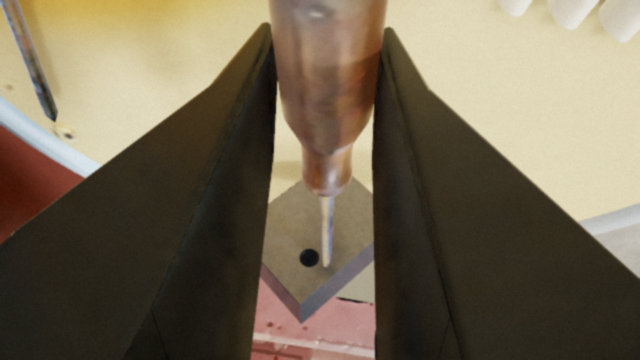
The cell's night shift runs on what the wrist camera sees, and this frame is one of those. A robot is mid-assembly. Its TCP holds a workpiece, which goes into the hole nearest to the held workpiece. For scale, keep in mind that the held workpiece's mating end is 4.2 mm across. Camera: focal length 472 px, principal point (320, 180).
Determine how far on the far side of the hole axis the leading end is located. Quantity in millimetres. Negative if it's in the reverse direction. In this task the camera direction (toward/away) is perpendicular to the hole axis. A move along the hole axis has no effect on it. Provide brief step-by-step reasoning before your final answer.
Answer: Leading end at (326, 262), hole at (309, 257)
Gap along the axis ≈ 1.5 mm
Pushed straight in, it lands at (326, 263)
Its miss has a component of 6.0 px closer to the camera
Scale that way ≈ 2.14 px/mm
Offset = 6.0 / 2.14 = 2.8 mm
=> -2.8
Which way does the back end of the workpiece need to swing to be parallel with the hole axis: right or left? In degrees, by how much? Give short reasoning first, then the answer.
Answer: Leading end at (326, 262)
50 mm back along its center line: (326, 213)
If it were straight, that would be at (328, 202)
The difference has a component of 2.2 px left
At about 2.96 px/mm, that's 2.2 / 2.96 = 0.7 mm
Its back end leans asin(0.7 / 50) = 1° that way, so its leading end points right
=> 1 deg right
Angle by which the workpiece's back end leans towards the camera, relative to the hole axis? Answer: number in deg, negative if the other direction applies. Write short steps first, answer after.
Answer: Leading end at (326, 262)
50 mm back along its center line: (326, 213)
If it were straight, that would be at (328, 202)
The difference has a component of 10.1 px closer to the camera
At about 2.56 px/mm, that's 10.1 / 2.56 = 3.9 mm
Its back end leans asin(3.9 / 50) = 4° that way, so its leading end points farther from the camera
=> 4
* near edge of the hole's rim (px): (309, 267)
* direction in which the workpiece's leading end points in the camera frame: [0.01, 0.48, 0.88]
